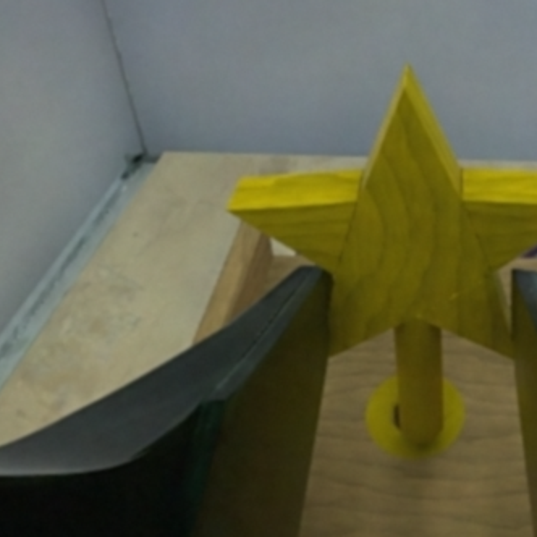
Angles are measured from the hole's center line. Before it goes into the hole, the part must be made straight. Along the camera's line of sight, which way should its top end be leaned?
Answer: Toward the camera
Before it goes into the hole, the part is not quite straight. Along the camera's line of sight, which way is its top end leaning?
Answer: Away from the camera
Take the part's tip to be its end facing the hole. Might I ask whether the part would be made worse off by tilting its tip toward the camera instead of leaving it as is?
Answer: Yes
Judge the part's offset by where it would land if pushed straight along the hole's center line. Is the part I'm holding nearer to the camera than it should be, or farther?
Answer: It's nearer than it should be.
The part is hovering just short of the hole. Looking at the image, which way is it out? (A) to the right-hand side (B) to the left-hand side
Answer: A
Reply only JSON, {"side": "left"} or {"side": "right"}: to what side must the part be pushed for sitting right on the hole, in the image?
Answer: {"side": "left"}
